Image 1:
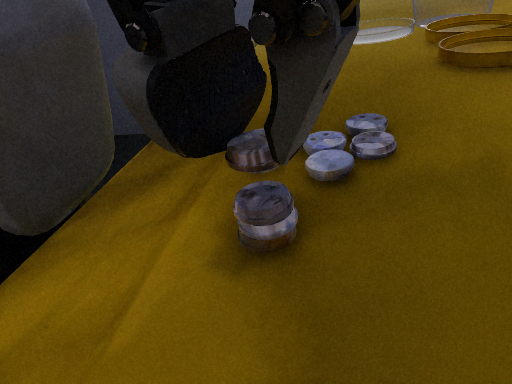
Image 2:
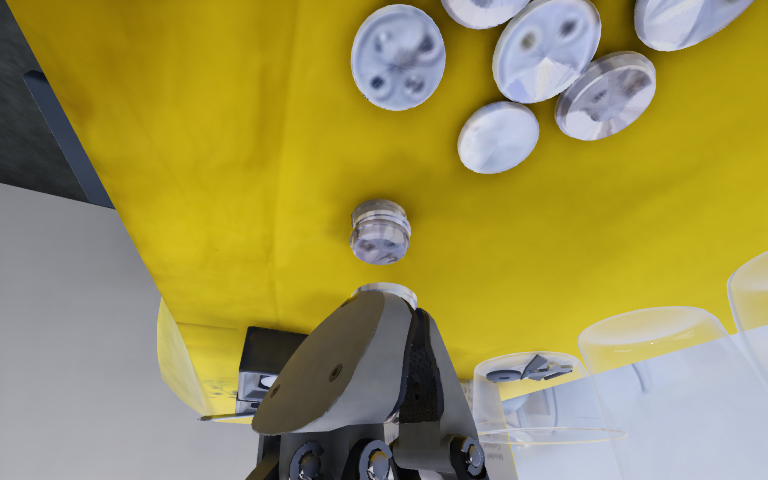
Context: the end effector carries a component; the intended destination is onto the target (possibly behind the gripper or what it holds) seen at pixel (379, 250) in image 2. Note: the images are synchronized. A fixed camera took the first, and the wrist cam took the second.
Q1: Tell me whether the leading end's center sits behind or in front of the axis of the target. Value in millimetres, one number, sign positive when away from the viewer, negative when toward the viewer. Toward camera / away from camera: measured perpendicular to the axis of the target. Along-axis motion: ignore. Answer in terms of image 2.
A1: 5
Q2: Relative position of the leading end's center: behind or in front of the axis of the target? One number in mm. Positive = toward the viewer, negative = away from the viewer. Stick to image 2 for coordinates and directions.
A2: -5
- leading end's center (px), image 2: (383, 298)
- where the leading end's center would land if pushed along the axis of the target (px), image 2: (384, 256)
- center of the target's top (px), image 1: (261, 194)
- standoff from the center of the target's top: 20 mm
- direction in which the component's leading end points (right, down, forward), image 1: [0.18, 0.84, 0.51]
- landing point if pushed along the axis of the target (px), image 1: (268, 199)
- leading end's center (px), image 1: (260, 156)
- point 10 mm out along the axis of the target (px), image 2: (378, 269)
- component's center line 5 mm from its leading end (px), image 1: (257, 144)
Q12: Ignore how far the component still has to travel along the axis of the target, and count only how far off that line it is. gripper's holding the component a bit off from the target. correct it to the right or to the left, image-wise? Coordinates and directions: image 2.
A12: to the left
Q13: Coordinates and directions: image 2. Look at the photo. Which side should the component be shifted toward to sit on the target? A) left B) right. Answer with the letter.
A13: A
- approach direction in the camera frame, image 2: [0.02, -0.78, 0.62]
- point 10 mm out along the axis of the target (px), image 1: (257, 174)
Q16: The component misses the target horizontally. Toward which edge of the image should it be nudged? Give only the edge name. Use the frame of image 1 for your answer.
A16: left
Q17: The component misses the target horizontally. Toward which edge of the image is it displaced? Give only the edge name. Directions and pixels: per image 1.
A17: right
